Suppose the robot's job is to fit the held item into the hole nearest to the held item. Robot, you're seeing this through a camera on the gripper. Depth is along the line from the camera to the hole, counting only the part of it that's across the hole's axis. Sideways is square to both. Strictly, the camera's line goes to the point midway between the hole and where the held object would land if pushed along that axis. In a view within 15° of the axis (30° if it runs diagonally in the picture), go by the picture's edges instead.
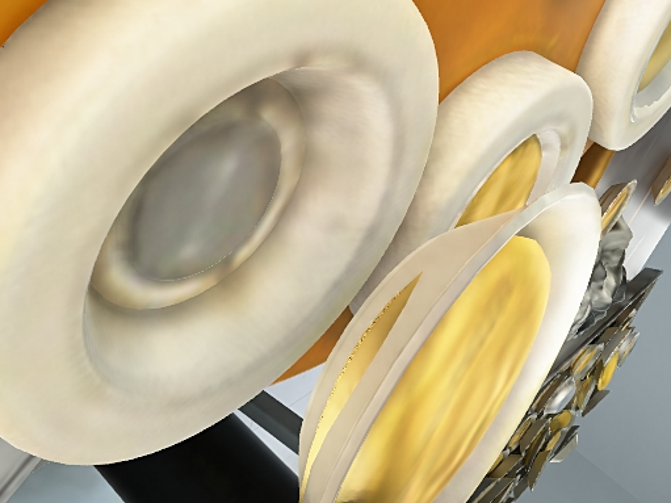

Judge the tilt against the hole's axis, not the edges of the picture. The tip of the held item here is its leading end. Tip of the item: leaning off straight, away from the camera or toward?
Away

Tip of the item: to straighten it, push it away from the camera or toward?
Toward

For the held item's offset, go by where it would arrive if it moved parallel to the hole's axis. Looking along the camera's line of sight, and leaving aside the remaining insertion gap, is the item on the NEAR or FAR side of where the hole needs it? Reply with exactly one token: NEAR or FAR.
NEAR

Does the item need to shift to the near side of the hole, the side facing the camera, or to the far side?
far

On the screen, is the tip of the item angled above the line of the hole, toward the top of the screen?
No

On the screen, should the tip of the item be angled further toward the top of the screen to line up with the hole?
Yes

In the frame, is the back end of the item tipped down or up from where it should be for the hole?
up
